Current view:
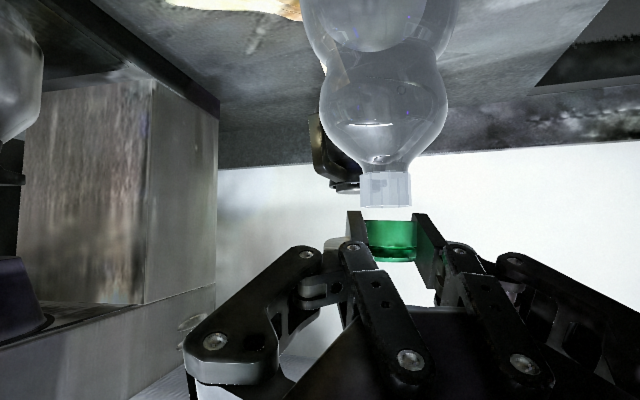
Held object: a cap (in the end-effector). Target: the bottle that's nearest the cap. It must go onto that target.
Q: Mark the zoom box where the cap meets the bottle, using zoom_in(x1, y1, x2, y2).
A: zoom_in(340, 170, 440, 270)
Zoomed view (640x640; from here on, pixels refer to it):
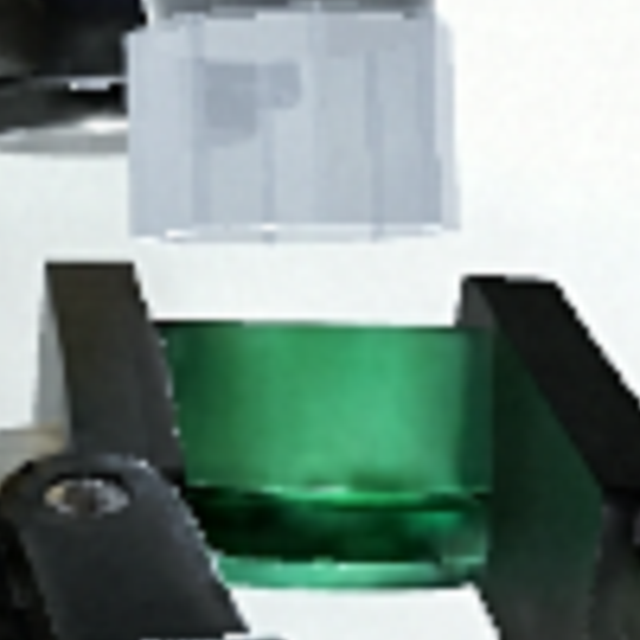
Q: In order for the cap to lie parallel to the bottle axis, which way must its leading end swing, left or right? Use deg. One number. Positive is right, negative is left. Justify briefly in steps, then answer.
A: Leading end at x=298, y=323
10 mm back along its center line: x=297, y=447
If it were straight, that would be at x=302, y=447
The difference has a component of 4.9 px left
At about 12.66 px/mm, that's 4.9 / 12.66 = 0.4 mm
Its back end leans asin(0.4 / 10) = 2° that way, so its leading end points right
Answer: -2
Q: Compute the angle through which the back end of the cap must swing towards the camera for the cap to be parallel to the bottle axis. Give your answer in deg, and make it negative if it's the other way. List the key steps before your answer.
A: If it were straight, the cap would be seen about 88° from end-on
It's seen about 89° from end-on
Its back end leans 89 - 88 = 1° away from the camera, so its leading end points towards the camera
Answer: 1
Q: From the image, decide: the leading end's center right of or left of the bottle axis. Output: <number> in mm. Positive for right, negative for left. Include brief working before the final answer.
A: Leading end at x=298, y=323, bottle at x=294, y=236
Gap along the axis ≈ 6.5 mm
Pushed straight on, it lands at x=296, y=244
Its miss has a component of 1.0 px right
Scale that way ≈ 12.86 px/mm
Offset = 1.0 / 12.86 = 0.1 mm
Answer: 0.1
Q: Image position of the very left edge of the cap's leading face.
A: x=109, y=319
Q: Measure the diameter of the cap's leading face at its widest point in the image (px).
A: 383
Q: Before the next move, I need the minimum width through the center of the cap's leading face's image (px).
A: 8
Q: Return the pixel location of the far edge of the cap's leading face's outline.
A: x=298, y=327
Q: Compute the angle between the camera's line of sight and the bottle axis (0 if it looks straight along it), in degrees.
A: 86
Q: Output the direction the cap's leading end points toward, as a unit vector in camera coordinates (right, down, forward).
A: [0.02, -1.00, 0.08]
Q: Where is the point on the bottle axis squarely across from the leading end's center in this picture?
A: x=297, y=320
